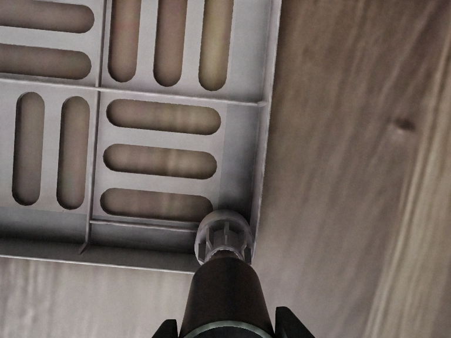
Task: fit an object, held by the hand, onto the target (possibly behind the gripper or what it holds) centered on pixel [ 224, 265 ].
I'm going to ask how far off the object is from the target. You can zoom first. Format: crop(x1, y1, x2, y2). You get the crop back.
crop(160, 208, 290, 338)
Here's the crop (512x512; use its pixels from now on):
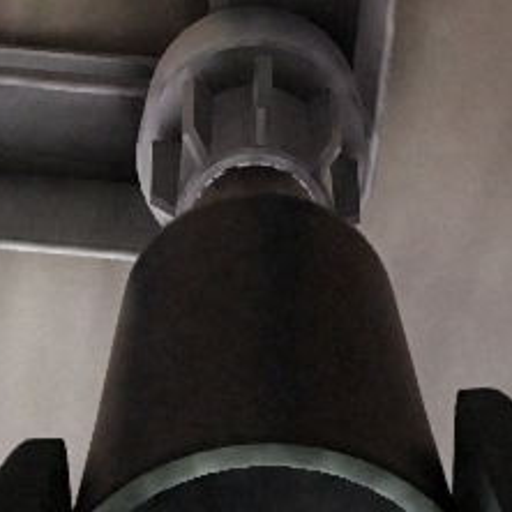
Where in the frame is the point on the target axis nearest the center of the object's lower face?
(254, 258)
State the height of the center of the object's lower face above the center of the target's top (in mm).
8.2
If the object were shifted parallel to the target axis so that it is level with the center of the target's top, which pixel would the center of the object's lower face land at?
(257, 275)
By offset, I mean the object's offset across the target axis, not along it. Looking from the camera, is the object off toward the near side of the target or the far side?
Far side
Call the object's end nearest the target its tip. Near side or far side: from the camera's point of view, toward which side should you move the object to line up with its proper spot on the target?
Near side
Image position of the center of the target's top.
(253, 227)
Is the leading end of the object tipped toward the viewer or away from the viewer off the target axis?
Toward
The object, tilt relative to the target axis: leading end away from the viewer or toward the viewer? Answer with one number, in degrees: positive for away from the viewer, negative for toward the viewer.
-8
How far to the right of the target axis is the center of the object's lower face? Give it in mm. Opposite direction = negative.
0.2
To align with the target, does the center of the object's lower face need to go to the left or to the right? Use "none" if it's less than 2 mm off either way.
none
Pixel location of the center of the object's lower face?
(258, 309)
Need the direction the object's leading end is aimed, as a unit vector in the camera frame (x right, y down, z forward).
[-0.01, -0.22, 0.98]
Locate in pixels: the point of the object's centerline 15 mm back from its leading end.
(260, 412)
